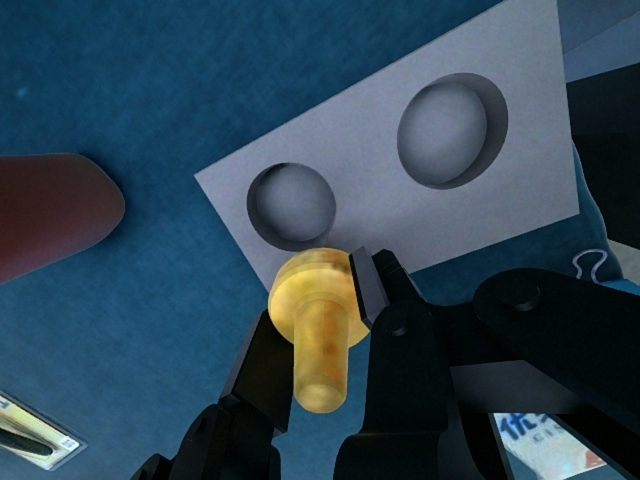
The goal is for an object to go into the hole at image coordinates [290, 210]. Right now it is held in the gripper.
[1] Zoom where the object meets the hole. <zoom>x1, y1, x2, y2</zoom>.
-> <zoom>120, 50, 480, 410</zoom>
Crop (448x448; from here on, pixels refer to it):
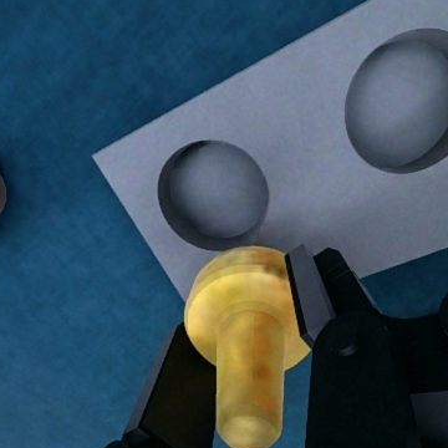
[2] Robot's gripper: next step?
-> Shift the object 25 mm left and 23 mm towards the camera. Then push it straight in.
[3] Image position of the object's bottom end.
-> (253, 300)
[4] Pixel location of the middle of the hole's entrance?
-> (212, 199)
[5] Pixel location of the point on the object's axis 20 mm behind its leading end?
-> (250, 340)
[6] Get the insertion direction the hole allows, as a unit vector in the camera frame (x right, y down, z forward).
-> [0.07, -0.37, 0.93]
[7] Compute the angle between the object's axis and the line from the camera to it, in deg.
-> 34°
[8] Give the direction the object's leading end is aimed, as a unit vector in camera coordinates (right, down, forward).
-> [0.05, -0.37, 0.93]
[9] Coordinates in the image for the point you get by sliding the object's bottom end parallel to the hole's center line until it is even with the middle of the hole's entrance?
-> (256, 269)
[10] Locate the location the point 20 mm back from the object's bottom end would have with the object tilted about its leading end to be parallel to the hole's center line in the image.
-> (249, 340)
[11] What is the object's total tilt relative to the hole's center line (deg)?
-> 1°
